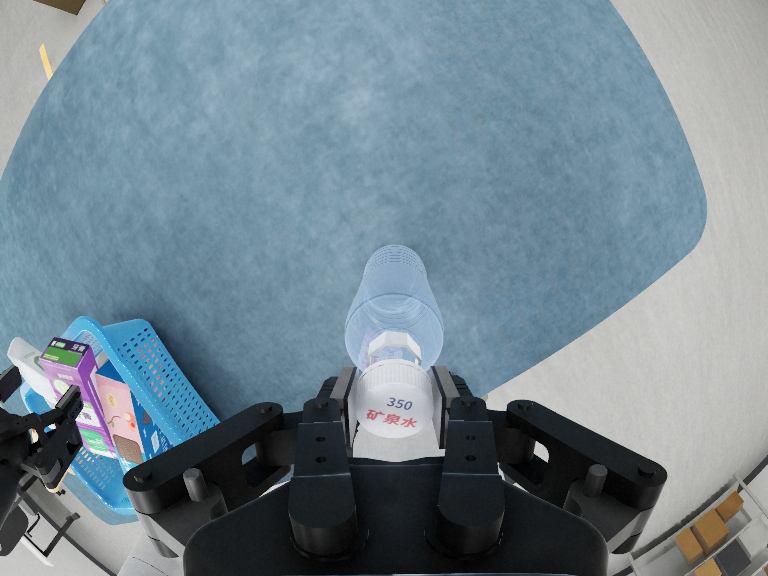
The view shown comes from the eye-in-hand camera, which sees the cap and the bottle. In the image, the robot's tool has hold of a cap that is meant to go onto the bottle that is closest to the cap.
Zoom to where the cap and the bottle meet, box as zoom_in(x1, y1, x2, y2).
zoom_in(320, 290, 450, 420)
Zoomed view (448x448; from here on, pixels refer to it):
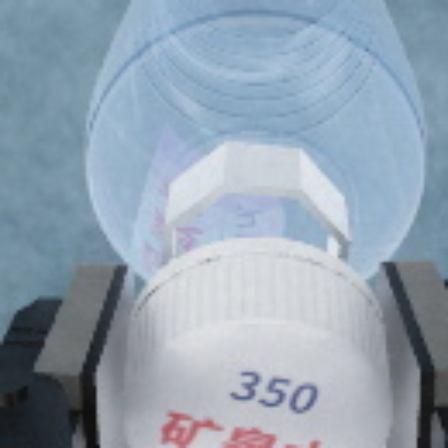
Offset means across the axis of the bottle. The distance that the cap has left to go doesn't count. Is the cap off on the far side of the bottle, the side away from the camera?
Yes
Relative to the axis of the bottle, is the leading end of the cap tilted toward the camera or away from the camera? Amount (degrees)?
Toward, 7°
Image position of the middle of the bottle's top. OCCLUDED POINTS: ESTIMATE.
(253, 267)
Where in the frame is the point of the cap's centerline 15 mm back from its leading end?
(257, 417)
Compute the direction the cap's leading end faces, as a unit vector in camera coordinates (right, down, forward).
[0.01, -0.42, 0.91]
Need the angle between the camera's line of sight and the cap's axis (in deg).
41°
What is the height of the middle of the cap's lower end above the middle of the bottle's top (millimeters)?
13.8 mm
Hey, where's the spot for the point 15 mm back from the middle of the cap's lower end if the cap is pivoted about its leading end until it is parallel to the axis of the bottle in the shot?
(255, 406)
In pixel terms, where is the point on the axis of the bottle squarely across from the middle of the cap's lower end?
(252, 321)
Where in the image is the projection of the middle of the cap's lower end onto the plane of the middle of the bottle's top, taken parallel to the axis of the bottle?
(257, 281)
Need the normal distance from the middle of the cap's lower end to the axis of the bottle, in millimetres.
2.4 mm
